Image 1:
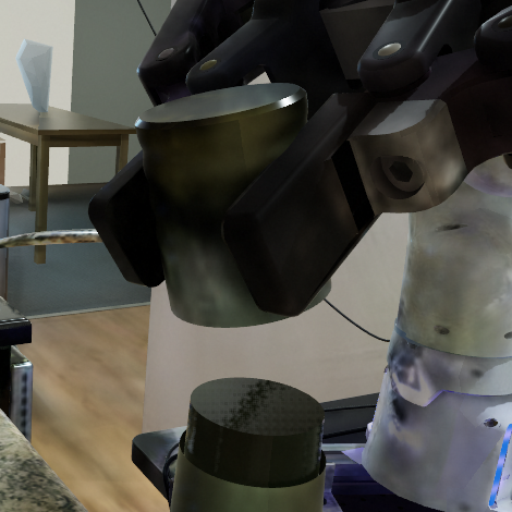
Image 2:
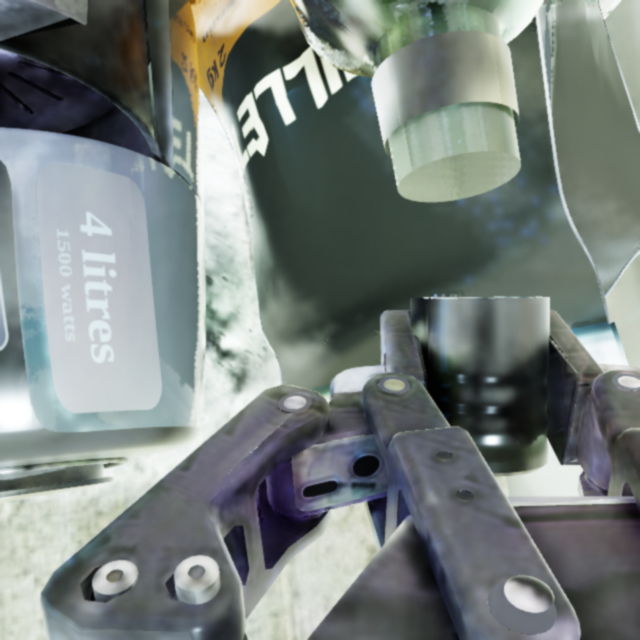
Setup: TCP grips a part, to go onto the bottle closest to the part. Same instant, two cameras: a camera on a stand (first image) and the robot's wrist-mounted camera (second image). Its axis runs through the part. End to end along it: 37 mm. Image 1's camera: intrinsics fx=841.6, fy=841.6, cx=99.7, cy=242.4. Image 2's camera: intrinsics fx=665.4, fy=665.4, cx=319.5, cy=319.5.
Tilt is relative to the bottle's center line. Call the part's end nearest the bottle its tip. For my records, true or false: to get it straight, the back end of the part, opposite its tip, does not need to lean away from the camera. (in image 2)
True
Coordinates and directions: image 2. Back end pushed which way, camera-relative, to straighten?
Toward the camera.
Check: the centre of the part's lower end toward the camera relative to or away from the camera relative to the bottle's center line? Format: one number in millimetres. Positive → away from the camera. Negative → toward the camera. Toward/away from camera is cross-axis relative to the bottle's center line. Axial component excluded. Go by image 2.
+8
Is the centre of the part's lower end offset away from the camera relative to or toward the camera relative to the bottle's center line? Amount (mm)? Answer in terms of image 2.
8 mm away
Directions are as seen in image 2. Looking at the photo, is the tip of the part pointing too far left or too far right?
It's pointing too far right.
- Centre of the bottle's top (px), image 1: (256, 404)
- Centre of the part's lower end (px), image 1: (249, 292)
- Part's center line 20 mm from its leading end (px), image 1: (233, 193)
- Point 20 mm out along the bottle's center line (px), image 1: (266, 312)
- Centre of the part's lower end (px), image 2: (478, 297)
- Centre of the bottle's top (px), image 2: (458, 179)
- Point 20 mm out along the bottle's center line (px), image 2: (473, 264)
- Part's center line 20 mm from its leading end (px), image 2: (478, 384)
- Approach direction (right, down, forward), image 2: [-0.12, -0.97, 0.19]
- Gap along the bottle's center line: 26 mm
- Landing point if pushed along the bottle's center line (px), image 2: (460, 191)
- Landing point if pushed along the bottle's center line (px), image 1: (237, 416)
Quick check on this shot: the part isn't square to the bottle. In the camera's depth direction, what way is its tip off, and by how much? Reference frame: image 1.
Away from the camera, 6°
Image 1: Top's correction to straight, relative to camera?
6° away from the camera.
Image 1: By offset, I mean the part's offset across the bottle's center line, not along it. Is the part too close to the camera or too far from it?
Too close
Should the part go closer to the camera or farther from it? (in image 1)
Farther
